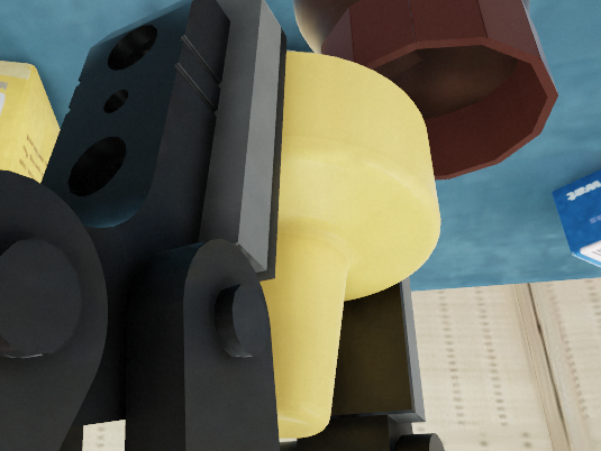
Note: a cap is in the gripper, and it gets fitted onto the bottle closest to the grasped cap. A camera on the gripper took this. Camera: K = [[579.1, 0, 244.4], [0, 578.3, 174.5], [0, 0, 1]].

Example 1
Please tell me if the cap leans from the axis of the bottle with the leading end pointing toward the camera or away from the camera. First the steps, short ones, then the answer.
If it were straight, the cap would be seen about 54° from end-on
It's seen about 51° from end-on
Its back end leans 54 - 51 = 3° toward the camera, so its leading end points away from the camera
So: Away
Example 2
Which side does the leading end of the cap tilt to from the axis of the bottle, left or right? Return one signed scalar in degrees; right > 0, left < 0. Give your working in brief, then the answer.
Leading end at (288, 153)
30 mm back along its center line: (282, 342)
If it were straight, that would be at (287, 347)
The difference has a component of 3.5 px left
At about 8.02 px/mm, that's 3.5 / 8.02 = 0.4 mm
Its back end leans asin(0.4 / 30) = 1° that way, so its leading end points right
So: 1
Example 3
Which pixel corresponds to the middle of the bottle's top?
(434, 120)
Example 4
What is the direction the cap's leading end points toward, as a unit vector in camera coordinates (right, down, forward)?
[0.07, -0.79, 0.60]
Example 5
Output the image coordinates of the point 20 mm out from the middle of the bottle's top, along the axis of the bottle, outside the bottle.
(454, 232)
